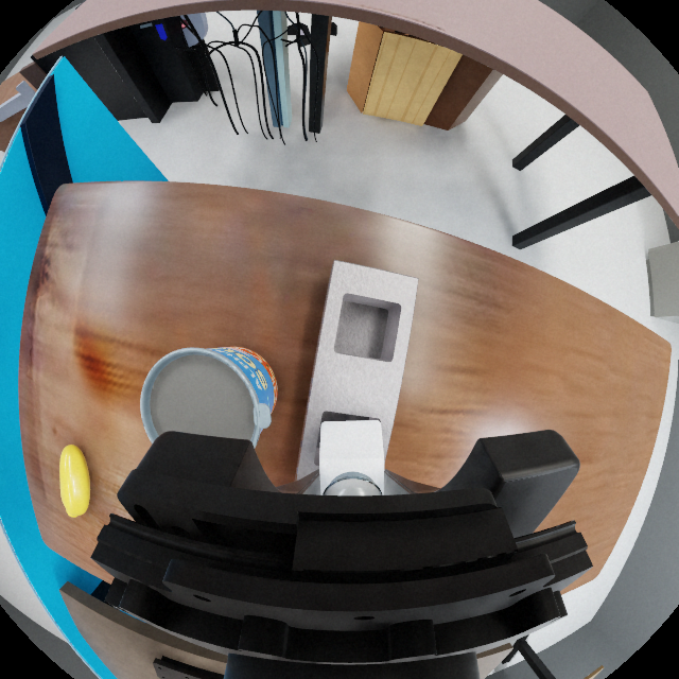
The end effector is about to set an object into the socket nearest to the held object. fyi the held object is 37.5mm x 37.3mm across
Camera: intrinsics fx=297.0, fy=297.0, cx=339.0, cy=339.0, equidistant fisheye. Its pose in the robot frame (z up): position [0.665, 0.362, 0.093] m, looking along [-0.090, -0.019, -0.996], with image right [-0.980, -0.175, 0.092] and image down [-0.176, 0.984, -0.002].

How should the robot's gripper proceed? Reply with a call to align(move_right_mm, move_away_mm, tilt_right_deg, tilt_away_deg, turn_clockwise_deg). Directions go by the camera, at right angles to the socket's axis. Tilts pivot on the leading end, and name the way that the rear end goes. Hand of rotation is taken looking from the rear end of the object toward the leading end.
align(-1.5, -2.7, 7, 0, 12)
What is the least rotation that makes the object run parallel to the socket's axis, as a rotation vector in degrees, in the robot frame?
[3, -6, 0]
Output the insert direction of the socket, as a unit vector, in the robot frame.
[0.00, 0.00, -1.00]
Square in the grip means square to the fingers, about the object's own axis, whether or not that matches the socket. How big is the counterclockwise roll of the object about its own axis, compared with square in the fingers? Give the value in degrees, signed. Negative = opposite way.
2
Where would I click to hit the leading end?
(351, 447)
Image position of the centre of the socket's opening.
(347, 442)
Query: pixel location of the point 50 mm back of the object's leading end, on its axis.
(352, 485)
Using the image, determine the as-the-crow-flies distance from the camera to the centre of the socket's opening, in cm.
19.8 cm
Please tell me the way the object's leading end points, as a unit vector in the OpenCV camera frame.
[0.03, -0.03, 1.00]
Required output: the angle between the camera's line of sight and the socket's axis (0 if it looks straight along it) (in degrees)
21°
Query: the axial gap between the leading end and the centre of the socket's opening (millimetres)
3.5 mm
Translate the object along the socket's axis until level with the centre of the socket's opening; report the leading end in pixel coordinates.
(350, 445)
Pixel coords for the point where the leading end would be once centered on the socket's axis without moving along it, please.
(347, 444)
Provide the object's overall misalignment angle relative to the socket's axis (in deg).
7°
